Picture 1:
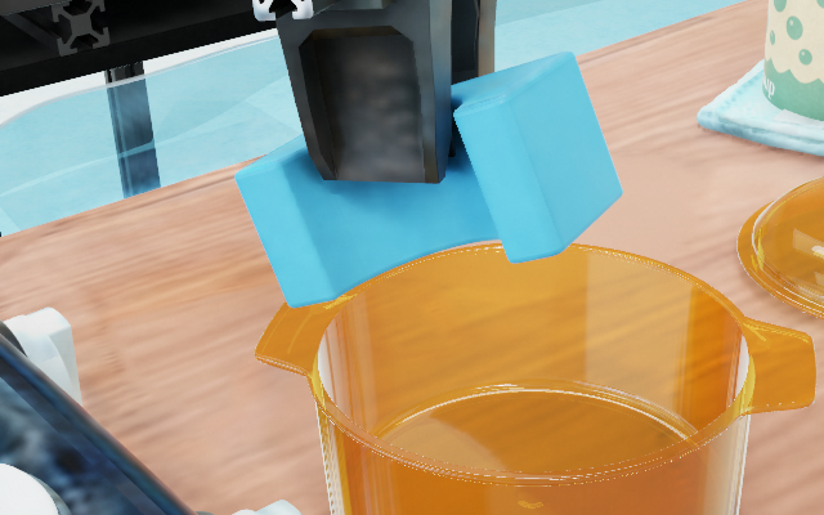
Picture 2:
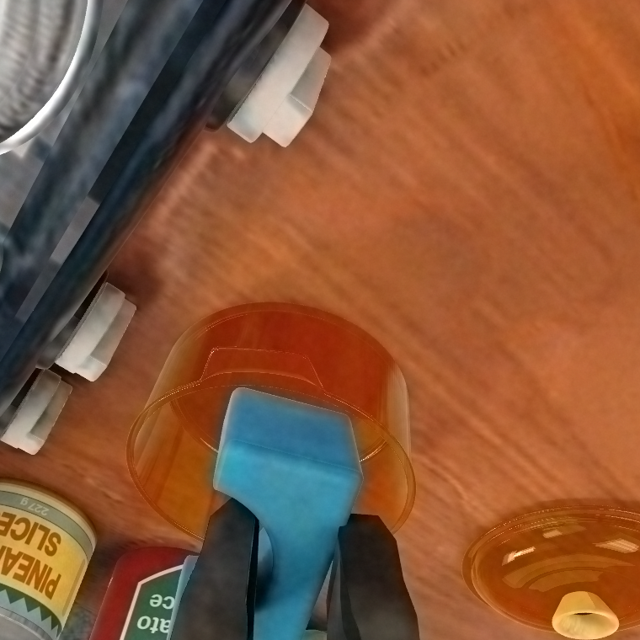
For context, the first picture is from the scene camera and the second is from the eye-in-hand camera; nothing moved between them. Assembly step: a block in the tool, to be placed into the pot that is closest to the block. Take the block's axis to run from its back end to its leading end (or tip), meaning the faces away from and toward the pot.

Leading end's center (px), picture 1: (452, 253)
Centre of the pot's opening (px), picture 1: (530, 343)
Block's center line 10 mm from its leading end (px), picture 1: (434, 206)
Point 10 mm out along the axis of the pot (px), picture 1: (529, 298)
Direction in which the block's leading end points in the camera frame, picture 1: [0.36, 0.91, 0.22]
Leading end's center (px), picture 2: (260, 503)
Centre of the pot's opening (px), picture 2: (267, 484)
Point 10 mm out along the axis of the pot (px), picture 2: (262, 512)
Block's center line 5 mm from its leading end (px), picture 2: (259, 514)
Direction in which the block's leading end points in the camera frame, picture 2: [0.01, -0.38, 0.92]
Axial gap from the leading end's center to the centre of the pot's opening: 18 mm
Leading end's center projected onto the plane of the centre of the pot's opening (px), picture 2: (270, 453)
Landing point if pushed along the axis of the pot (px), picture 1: (456, 333)

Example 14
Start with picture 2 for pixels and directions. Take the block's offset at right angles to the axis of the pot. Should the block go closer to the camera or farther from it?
Farther

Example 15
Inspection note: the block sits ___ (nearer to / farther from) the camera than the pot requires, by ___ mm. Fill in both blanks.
Nearer to, 15 mm

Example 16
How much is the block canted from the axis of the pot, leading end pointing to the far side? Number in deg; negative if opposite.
22

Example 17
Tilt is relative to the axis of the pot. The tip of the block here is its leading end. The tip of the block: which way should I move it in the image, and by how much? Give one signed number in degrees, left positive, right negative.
-5°

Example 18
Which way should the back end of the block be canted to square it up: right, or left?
It should be canted left.

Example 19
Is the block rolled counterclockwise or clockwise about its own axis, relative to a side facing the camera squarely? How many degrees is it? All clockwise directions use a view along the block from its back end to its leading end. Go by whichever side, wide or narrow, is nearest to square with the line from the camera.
Clockwise, 13 deg

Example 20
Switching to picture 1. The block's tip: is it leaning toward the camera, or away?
toward

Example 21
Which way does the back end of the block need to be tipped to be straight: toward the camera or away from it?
The back end needs to be tipped toward the camera.

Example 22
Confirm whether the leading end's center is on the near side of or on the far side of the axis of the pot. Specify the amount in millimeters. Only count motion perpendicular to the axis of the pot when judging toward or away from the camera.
Far side, 4 mm
